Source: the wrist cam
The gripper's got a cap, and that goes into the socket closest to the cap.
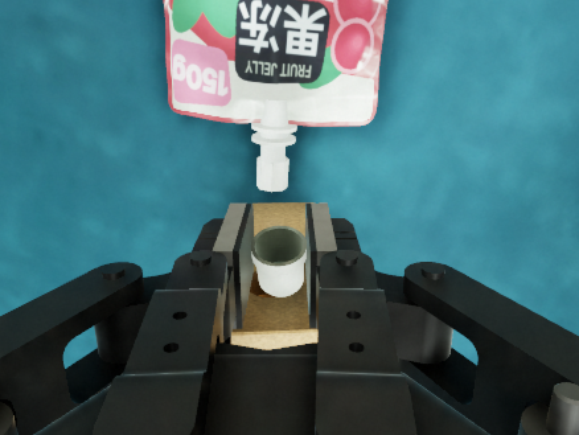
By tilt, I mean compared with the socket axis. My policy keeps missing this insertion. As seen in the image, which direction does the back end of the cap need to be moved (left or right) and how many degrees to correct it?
Right, 4 degrees

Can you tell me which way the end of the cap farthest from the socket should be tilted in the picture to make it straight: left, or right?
Right

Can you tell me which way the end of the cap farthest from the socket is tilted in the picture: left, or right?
Left

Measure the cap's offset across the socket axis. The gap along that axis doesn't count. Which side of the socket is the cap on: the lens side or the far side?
the lens side

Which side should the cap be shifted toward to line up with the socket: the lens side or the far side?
the far side

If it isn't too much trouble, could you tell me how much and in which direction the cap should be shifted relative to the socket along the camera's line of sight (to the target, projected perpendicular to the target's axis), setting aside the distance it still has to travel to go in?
2.6 mm away from the camera

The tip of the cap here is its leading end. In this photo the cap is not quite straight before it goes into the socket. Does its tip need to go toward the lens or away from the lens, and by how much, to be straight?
Toward the lens, 17°

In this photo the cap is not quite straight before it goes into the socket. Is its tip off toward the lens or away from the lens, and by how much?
Away from the lens, 17°

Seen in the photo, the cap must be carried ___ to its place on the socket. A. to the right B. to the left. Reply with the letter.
B

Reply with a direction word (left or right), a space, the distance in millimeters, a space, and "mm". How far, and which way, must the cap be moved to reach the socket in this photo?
left 3.8 mm
